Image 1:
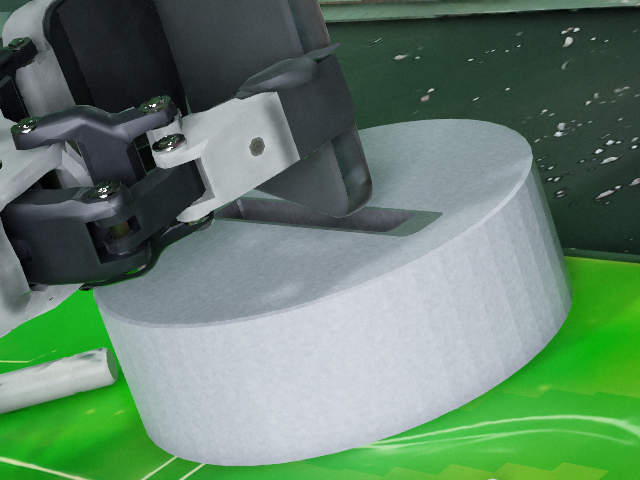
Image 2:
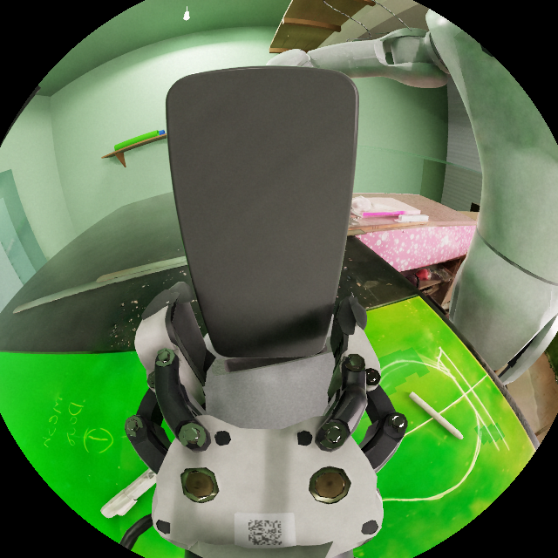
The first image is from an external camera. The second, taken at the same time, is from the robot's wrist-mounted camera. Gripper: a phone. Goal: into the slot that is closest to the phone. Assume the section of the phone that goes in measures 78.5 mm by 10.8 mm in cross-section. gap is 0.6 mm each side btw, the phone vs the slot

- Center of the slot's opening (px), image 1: x=309, y=214
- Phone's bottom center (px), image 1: x=294, y=194
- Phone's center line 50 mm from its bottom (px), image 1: x=244, y=38
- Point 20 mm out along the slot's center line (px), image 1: x=288, y=152
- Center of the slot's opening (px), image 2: x=276, y=357
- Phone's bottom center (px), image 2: x=269, y=353
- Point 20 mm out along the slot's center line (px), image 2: x=274, y=340
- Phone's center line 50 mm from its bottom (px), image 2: x=266, y=301
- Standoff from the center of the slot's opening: 6.0 mm
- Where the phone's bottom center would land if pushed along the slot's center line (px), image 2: x=270, y=357
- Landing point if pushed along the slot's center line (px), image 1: x=300, y=213
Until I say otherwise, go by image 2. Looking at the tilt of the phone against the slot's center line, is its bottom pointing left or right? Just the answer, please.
Left
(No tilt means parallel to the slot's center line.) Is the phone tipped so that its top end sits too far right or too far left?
right
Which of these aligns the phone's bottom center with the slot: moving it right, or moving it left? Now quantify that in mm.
Right, 4.7 mm
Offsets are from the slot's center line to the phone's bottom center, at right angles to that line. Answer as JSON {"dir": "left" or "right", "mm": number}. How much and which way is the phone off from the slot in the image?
{"dir": "left", "mm": 4.7}
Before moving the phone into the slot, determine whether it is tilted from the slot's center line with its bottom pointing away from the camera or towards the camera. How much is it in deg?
Away, 1°
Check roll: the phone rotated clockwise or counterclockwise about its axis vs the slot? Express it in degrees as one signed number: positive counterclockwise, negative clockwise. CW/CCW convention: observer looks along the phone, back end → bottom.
-10
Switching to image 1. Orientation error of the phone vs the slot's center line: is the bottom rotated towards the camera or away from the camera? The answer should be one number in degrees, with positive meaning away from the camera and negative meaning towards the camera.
3
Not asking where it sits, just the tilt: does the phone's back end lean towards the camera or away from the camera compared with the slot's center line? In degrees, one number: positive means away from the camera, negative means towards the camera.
-3
